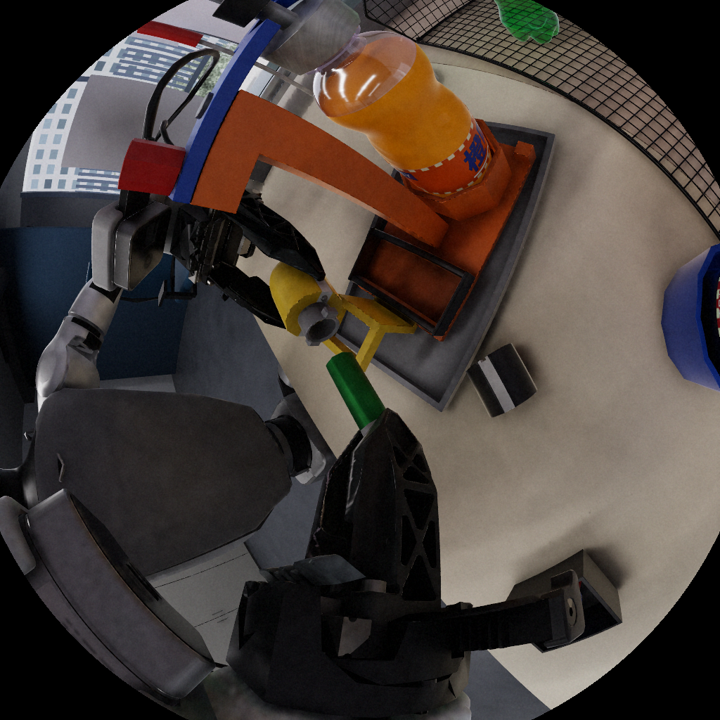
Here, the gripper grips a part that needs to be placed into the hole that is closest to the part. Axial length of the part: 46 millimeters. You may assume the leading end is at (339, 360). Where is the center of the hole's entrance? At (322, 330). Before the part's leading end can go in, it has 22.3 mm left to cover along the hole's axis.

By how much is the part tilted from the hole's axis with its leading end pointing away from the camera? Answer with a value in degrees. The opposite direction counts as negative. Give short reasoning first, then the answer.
Leading end at (339, 360)
30 mm back along its center line: (368, 412)
If it were straight, that would be at (369, 412)
The difference has a component of 0.1 px toward the camera
At about 0.62 px/mm, that's 0.1 / 0.62 = 0.2 mm
Its tail end leans asin(0.2 / 30) = 0° that way
Answer: 0

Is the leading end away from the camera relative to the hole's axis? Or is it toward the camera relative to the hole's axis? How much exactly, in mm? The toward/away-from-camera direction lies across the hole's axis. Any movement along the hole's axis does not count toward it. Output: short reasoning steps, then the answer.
Leading end at (339, 360), hole at (322, 330)
Gap along the axis ≈ 22.3 mm
Pushed straight in, it lands at (320, 328)
Its miss has a component of 3.4 px toward the camera
Scale that way ≈ 1.11 px/mm
Offset = 3.4 / 1.11 = 3.1 mm
Answer: toward, 3.1 mm

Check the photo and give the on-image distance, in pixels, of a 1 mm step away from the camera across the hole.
1.1

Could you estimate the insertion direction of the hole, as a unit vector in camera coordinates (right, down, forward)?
[-0.47, -0.76, 0.44]

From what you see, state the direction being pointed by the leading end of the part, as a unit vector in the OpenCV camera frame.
[-0.46, -0.76, 0.45]

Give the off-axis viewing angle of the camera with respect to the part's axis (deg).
61°
